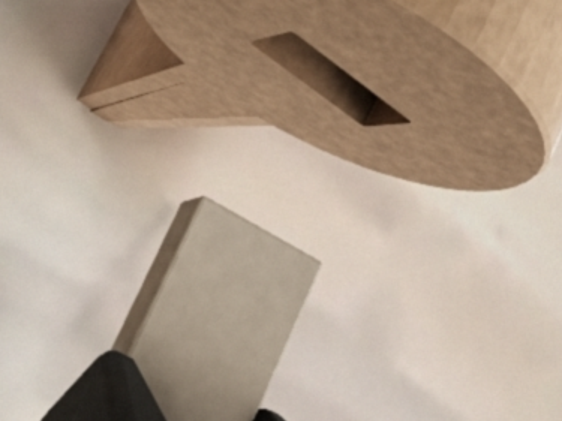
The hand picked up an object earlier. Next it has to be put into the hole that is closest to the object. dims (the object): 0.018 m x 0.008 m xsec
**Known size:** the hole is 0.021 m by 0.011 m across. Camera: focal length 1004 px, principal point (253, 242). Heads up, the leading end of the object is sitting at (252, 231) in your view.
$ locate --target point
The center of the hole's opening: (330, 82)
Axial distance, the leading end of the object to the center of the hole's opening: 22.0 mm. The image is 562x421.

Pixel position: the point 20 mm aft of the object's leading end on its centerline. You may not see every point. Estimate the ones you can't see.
(185, 377)

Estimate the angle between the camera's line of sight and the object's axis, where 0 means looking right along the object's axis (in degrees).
76°

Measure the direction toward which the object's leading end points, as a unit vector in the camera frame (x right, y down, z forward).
[0.40, -0.89, 0.23]

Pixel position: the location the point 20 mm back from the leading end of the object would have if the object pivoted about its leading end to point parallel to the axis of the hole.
(181, 375)

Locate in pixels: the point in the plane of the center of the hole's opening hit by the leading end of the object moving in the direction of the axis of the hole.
(327, 81)

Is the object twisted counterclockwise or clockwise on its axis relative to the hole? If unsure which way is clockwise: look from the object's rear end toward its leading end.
Counterclockwise

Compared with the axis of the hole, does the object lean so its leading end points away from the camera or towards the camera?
Away

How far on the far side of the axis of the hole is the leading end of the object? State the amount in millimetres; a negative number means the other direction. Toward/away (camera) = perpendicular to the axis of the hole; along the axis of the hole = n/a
0.3

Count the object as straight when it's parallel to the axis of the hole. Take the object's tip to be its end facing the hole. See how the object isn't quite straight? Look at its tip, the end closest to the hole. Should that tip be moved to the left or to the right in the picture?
Right
